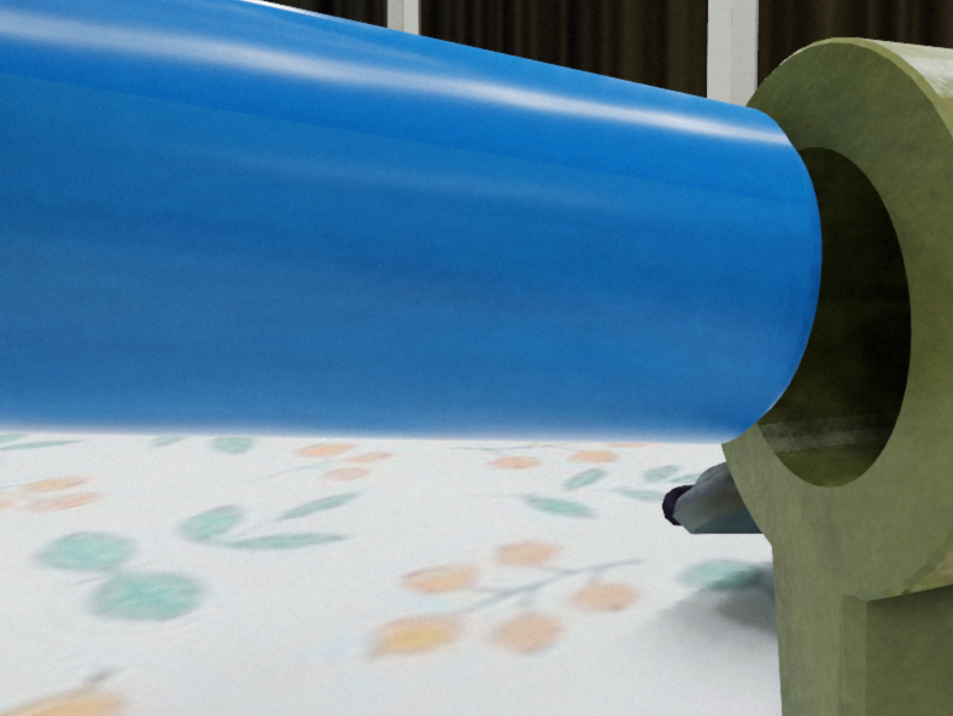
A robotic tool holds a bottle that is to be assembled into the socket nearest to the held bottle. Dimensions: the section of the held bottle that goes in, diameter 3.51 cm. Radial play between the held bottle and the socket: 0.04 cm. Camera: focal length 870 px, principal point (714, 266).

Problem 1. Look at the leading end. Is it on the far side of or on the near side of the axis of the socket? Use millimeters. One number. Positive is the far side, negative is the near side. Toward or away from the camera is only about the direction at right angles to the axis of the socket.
2.3
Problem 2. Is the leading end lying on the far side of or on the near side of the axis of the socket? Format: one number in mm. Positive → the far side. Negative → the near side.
2.3
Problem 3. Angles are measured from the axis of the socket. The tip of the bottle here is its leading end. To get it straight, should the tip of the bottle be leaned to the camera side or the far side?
Lean it 2° to the camera side.
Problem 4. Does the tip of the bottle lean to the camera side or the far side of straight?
It leans to the far side, by 2°.
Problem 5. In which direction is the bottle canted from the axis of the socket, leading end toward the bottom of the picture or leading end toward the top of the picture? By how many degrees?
7° down
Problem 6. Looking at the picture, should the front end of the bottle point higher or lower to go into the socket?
higher
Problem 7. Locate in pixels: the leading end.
(738, 277)
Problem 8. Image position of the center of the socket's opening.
(806, 315)
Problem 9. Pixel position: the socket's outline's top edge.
(801, 147)
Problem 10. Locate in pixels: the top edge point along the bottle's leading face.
(750, 123)
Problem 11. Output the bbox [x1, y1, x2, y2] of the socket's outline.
[733, 147, 911, 487]
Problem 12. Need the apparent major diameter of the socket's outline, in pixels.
341
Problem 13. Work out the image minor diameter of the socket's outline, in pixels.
177
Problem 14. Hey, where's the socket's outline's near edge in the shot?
(911, 316)
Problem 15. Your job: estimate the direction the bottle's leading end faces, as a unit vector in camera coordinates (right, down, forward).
[0.89, 0.11, 0.45]
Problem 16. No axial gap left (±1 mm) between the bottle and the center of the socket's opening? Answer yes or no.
no
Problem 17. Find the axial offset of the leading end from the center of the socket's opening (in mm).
6.8
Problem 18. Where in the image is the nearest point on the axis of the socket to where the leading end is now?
(749, 317)
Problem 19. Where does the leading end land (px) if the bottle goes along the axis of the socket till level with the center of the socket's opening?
(794, 276)
